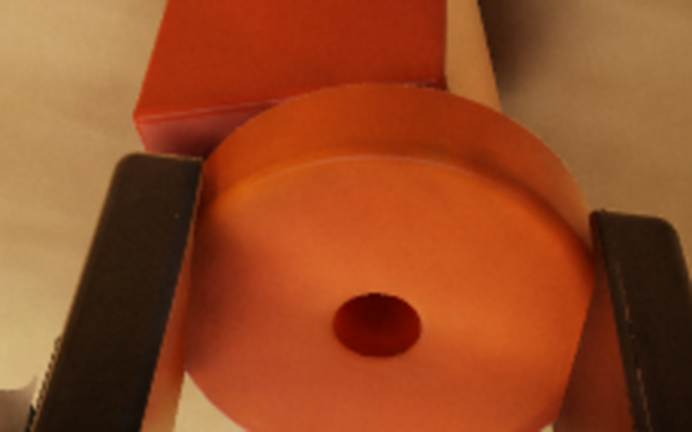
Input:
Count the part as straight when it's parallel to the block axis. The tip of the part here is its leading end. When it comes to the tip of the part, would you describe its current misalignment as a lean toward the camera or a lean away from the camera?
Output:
Away

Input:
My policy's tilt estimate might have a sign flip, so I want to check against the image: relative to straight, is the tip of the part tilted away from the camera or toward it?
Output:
The tip is tilted away from the camera.

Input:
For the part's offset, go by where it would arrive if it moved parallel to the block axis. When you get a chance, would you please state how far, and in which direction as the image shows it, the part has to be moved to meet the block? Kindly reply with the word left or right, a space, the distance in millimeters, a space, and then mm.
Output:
left 5.4 mm

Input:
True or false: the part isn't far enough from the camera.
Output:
True
